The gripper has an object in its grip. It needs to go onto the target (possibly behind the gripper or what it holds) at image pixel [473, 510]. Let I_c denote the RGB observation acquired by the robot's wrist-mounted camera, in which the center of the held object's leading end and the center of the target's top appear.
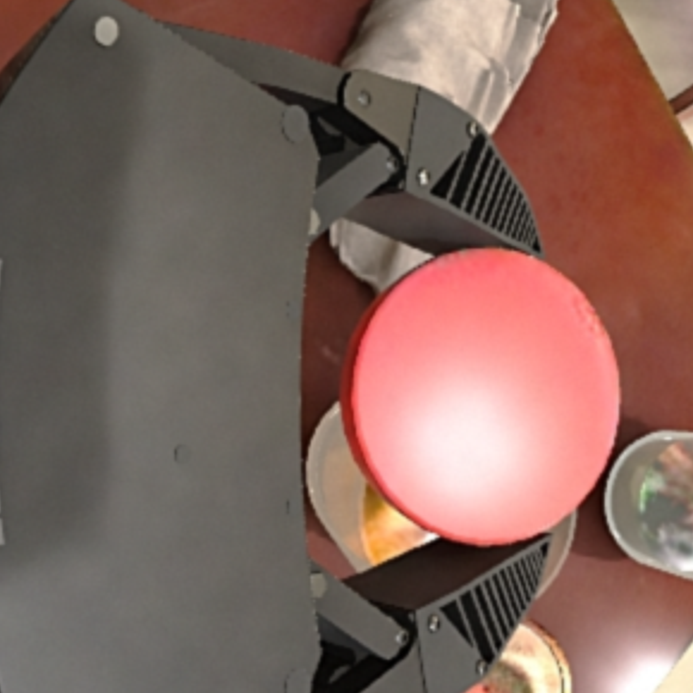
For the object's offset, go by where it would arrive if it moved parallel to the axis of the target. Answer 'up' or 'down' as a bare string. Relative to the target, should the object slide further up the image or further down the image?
down
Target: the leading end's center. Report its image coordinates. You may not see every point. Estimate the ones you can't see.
(474, 396)
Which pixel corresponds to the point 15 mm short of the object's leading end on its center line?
(495, 396)
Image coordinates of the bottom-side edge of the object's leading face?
(448, 534)
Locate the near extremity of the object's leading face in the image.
(343, 358)
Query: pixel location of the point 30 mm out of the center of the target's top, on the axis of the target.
(518, 529)
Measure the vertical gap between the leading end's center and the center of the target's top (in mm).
5 mm
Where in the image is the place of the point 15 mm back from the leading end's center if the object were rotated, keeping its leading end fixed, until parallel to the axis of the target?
(495, 395)
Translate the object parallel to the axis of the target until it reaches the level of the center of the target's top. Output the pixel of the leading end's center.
(469, 396)
